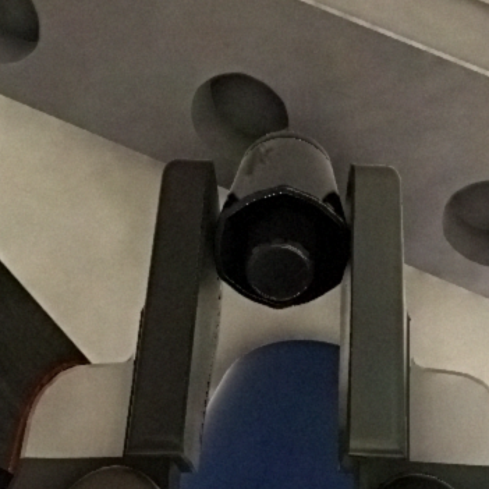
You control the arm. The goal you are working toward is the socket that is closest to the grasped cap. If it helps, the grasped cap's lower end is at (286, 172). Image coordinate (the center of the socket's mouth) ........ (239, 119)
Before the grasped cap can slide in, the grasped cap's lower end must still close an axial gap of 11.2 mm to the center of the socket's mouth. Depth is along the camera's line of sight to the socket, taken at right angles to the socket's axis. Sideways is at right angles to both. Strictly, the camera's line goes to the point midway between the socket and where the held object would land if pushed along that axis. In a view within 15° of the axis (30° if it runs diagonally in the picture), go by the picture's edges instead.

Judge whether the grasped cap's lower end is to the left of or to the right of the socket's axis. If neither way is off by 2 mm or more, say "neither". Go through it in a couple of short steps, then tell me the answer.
Leading end at (286, 172), socket at (239, 119)
Gap along the axis ≈ 11.2 mm
Pushed straight in, it lands at (301, 138)
Its miss has a component of 63.8 px right
Scale that way ≈ 5.74 px/mm
Offset = 63.8 / 5.74 = 11.1 mm
Answer: right

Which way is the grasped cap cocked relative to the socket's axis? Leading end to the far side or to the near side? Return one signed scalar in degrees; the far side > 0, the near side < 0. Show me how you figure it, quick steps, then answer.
Leading end at (286, 172)
20 mm back along its center line: (281, 239)
If it were straight, that would be at (251, 249)
The difference has a component of 20.7 px to the near side
At about 5.67 px/mm, that's 20.7 / 5.67 = 3.7 mm
Its rear end leans asin(3.7 / 20) = 11° that way, so its leading end points to the far side
Answer: +11

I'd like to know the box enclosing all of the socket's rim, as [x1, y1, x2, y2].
[191, 72, 288, 163]

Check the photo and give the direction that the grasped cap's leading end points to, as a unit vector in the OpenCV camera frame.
[0.01, -0.33, 0.94]

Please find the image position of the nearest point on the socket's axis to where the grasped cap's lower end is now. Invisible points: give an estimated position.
(219, 151)
